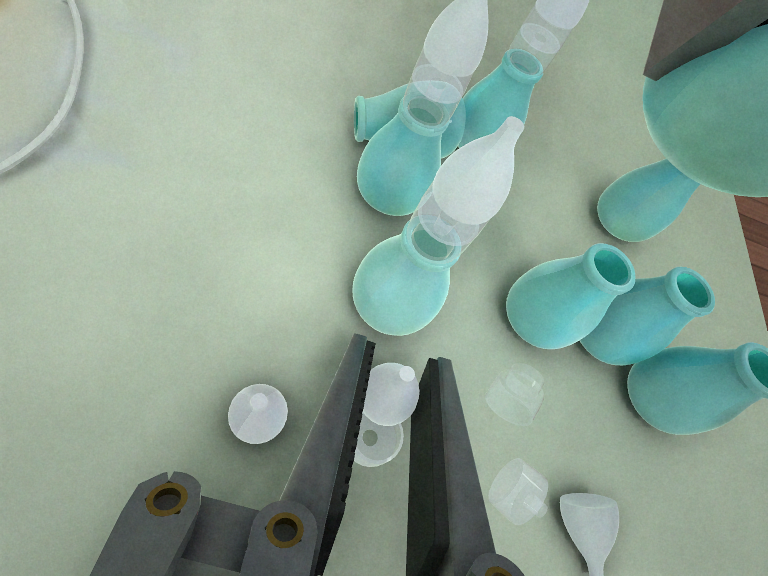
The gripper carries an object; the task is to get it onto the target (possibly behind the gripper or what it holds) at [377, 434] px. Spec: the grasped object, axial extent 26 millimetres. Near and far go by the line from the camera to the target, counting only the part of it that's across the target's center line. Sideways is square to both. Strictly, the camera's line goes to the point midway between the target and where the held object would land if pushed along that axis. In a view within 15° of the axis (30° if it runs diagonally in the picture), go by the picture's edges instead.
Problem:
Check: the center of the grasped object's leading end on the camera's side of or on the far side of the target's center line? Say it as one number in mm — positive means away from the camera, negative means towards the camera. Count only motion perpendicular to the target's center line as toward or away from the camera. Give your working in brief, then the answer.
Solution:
Leading end at (386, 396), target at (377, 434)
Gap along the axis ≈ 10.5 mm
Pushed straight on, it lands at (378, 402)
Its miss has a component of 15.9 px away from the camera
Scale that way ≈ 2.74 px/mm
Offset = 15.9 / 2.74 = 5.8 mm
Answer: 5.8
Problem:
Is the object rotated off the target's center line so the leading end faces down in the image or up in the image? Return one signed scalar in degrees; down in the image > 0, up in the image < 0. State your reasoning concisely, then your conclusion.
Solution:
Leading end at (386, 396)
20 mm back along its center line: (401, 379)
If it were straight, that would be at (404, 382)
The difference has a component of 4.3 px up in the image
At about 3.44 px/mm, that's 4.3 / 3.44 = 1.2 mm
Its back end leans asin(1.2 / 20) = 3° that way, so its leading end points down in the image
Answer: 3
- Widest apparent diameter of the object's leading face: 60 px
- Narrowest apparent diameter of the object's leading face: 55 px
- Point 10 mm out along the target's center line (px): (385, 430)
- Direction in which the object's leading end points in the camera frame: [-0.23, 0.47, 0.85]
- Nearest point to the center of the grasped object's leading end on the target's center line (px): (385, 430)
